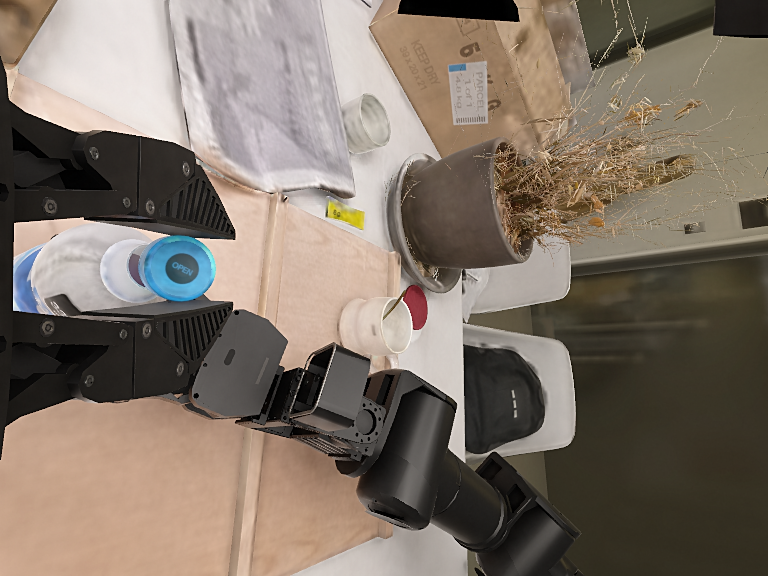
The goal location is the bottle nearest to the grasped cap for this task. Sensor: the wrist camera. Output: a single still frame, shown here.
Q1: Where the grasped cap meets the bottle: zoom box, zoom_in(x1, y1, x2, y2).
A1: zoom_in(90, 210, 230, 350)
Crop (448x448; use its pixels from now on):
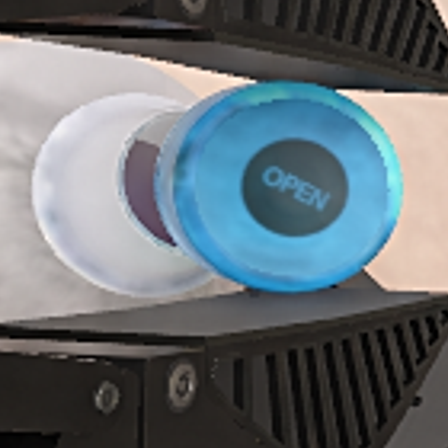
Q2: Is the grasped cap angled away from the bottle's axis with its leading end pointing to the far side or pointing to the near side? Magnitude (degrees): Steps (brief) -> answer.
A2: Leading end at [271, 184]
10 mm back along its center line: [285, 186]
If it were straight, that would be at [307, 175]
The difference has a component of 21.7 px to the near side
At about 6.45 px/mm, that's 21.7 / 6.45 = 3.4 mm
Its back end leans asin(3.4 / 10) = 20° that way, so its leading end points to the far side
So: 20° to the far side
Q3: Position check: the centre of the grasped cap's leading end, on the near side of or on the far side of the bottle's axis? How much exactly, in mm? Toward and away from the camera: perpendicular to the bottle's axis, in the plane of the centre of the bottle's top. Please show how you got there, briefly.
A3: Leading end at [271, 184], bottle at [197, 183]
Gap along the axis ≈ 15.9 mm
Pushed straight on, it lands at [218, 197]
Its miss has a component of 15.5 px to the far side
Scale that way ≈ 6.33 px/mm
Offset = 15.5 / 6.33 = 2.4 mm
So: 2.4 mm to the far side
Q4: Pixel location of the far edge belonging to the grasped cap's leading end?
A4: [375, 160]
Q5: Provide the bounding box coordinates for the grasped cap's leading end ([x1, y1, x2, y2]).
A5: [154, 83, 378, 285]
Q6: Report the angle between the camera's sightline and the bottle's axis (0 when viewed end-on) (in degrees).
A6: 27
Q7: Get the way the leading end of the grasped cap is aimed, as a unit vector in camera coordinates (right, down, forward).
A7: [-0.60, -0.06, 0.79]
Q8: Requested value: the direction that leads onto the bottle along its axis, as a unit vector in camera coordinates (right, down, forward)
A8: [-0.81, 0.10, 0.57]
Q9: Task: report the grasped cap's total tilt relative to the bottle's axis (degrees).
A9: 20
